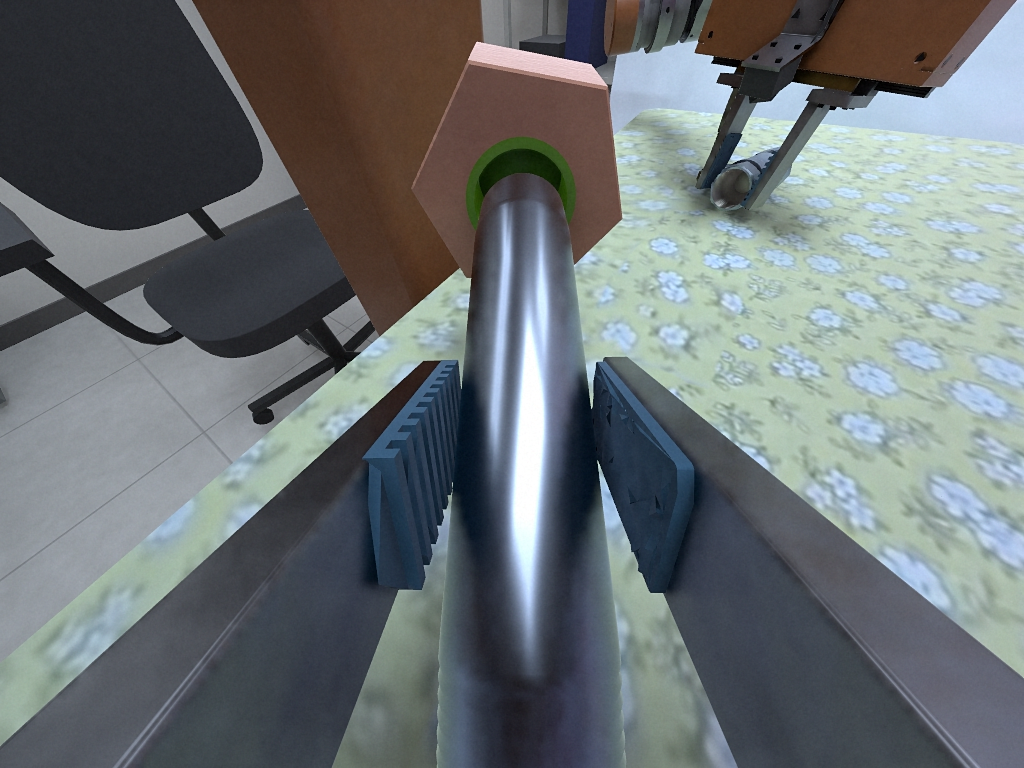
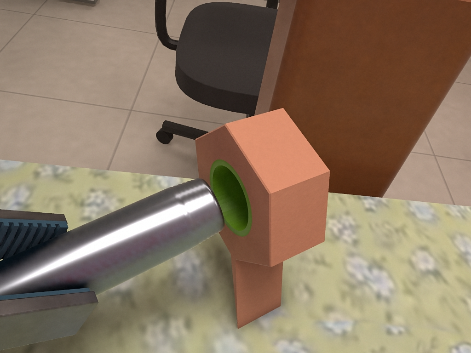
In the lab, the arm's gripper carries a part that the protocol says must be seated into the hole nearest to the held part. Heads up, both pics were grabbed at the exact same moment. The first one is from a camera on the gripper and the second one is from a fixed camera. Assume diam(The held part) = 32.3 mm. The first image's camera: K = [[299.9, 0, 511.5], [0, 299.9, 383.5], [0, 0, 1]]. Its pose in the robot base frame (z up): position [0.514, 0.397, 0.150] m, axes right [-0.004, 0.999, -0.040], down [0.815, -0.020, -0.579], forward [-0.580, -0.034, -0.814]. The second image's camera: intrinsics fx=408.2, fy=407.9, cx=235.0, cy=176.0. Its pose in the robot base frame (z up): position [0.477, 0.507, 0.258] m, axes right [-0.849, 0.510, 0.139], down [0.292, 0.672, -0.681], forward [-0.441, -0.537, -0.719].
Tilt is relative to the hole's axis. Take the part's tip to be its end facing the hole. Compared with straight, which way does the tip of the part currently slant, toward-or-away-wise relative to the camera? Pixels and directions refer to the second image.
Toward the camera

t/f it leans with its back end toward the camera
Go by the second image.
false

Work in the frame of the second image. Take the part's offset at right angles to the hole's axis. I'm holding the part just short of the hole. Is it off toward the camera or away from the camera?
It's off toward the camera.

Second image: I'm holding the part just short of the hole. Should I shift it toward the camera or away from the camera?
I should shift it away from the camera.

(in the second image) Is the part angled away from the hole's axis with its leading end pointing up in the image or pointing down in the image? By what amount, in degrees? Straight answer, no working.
up, 5°

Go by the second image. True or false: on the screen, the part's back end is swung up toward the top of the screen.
False

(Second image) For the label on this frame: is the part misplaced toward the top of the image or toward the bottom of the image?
Top

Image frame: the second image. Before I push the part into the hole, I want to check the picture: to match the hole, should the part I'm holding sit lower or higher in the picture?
lower
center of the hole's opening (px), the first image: (520, 204)
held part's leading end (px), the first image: (521, 213)
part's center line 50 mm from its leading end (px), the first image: (523, 324)
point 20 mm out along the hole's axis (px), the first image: (521, 231)
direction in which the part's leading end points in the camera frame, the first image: [0.00, -0.90, 0.44]
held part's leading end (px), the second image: (211, 203)
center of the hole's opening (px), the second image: (229, 198)
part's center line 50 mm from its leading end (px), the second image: (118, 246)
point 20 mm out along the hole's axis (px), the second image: (195, 210)
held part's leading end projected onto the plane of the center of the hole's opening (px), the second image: (230, 196)
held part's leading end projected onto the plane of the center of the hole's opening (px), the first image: (521, 199)

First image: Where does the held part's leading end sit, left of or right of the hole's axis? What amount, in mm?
right, 0.4 mm
